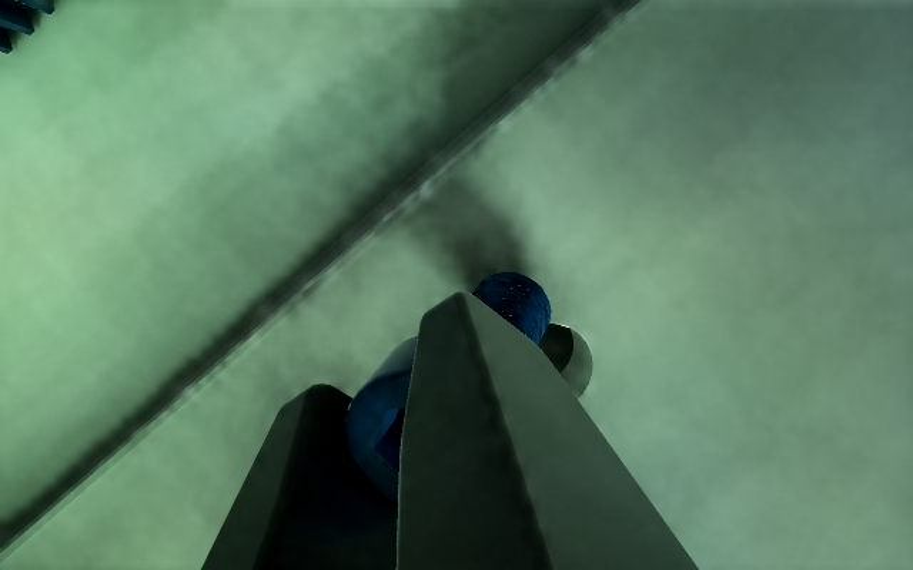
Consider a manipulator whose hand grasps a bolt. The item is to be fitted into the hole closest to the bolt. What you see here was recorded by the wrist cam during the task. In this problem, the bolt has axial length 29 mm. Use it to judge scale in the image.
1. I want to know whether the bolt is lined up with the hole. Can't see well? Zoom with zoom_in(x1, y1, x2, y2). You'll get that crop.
zoom_in(320, 70, 700, 450)
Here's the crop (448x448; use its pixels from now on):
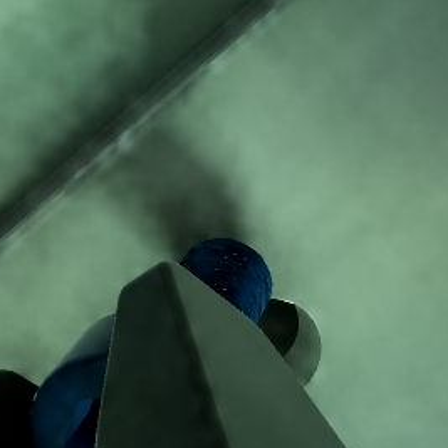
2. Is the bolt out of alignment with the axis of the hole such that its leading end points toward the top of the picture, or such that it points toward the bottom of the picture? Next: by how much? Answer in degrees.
15° up
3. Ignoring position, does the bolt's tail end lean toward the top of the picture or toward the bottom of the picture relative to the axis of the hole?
Down
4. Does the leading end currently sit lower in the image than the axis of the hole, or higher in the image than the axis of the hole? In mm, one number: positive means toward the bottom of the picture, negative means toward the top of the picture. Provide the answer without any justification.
-6.7
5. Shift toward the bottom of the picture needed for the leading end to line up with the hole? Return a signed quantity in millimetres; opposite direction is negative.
6.7
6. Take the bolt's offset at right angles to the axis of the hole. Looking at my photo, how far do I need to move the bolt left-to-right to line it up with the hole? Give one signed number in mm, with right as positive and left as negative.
+4.3 mm
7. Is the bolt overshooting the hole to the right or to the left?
left
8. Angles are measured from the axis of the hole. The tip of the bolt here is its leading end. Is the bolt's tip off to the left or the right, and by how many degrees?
The right, 19°
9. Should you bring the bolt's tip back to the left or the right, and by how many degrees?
The left, 19°
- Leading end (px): [226, 280]
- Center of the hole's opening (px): [270, 349]
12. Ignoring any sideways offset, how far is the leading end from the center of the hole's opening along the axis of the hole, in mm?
Unclear when looking along the axis: about 0 to 8 mm. A look from the side would help.
